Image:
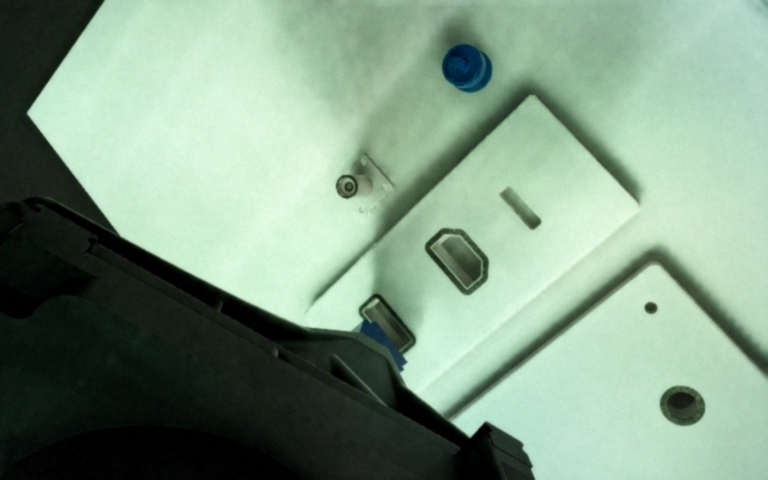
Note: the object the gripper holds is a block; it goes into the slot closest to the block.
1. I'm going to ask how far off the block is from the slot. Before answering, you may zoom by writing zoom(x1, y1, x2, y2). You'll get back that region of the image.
zoom(340, 290, 480, 430)
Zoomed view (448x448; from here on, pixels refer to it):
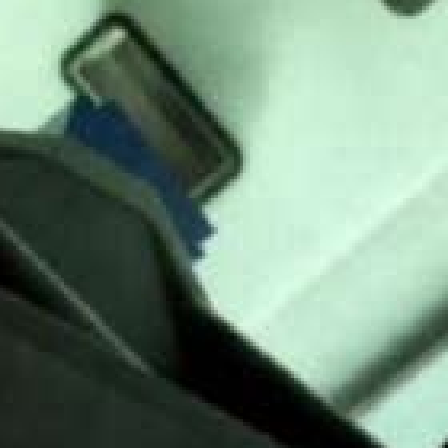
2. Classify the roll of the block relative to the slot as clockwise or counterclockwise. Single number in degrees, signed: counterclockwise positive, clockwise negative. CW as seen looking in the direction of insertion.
-1
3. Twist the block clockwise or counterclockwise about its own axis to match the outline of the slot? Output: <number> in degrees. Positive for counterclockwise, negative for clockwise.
1
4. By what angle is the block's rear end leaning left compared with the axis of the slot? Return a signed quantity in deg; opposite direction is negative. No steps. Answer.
1
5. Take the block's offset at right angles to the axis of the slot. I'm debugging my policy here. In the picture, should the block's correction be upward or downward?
Upward
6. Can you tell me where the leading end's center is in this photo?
[143, 182]
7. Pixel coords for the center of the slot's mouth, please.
[149, 113]
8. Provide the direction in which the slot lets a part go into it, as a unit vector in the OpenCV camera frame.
[0.35, -0.09, 0.93]
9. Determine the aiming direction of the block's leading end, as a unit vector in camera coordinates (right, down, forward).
[0.36, -0.04, 0.93]
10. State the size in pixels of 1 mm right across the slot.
8.3
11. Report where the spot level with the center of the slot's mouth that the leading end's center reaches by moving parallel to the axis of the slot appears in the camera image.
[171, 162]
